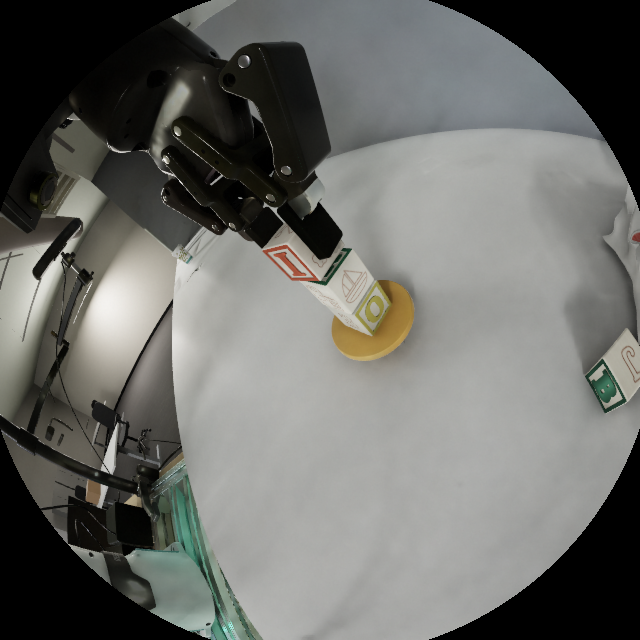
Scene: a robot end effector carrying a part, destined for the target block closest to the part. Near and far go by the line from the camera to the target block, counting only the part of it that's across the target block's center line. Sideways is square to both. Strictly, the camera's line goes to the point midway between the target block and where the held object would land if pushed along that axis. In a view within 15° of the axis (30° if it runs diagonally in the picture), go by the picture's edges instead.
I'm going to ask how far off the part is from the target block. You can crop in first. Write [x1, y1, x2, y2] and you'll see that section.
[250, 190, 370, 310]
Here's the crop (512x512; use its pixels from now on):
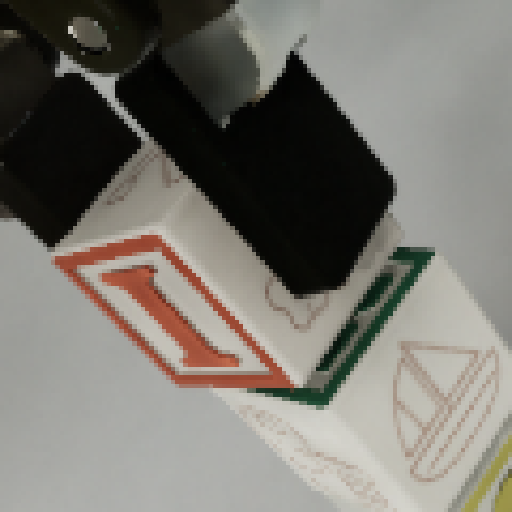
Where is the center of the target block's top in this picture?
(316, 315)
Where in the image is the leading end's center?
(289, 313)
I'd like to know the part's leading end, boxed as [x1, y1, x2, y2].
[178, 234, 410, 393]
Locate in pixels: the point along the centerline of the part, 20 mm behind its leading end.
(206, 217)
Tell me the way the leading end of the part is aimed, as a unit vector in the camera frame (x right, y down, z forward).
[0.58, 0.56, 0.60]
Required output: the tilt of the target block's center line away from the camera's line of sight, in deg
59.3 degrees
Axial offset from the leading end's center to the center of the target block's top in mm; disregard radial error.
1.3 mm
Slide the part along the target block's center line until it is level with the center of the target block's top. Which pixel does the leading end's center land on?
(295, 319)
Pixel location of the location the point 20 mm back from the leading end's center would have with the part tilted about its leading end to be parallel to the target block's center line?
(206, 221)
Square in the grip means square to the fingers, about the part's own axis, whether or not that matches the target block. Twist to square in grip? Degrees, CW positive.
-7.9°
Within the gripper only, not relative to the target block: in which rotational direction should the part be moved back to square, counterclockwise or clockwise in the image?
Counterclockwise
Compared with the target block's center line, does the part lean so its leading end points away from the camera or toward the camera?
Toward
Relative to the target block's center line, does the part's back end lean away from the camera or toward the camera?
Away
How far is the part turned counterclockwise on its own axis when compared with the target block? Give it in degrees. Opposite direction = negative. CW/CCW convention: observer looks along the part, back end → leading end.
7.3
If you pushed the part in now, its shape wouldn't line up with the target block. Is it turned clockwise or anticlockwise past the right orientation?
It's turned anticlockwise past it.
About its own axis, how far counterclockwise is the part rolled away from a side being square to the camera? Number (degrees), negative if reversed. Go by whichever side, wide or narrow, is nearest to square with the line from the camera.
31.0
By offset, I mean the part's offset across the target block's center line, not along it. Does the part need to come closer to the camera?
Yes.
